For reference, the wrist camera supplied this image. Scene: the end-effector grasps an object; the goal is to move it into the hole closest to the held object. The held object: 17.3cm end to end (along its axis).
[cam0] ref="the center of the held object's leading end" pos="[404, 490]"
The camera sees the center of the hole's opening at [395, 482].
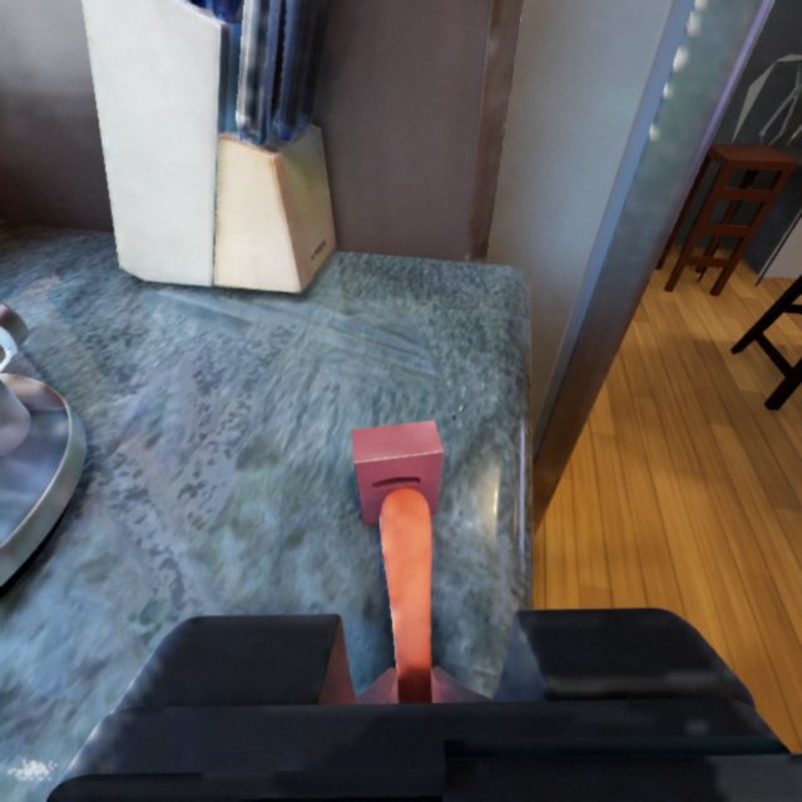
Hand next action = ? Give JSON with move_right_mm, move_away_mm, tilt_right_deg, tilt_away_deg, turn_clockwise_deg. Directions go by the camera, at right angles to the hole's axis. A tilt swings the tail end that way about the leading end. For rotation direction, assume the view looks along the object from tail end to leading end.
{"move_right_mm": -3.2, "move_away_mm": -6.7, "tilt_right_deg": 6, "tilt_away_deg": -6, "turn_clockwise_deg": 0}
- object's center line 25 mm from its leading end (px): [408, 544]
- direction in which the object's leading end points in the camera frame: [-0.06, -0.76, 0.64]
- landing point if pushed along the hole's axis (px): [404, 489]
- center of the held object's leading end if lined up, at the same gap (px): [396, 483]
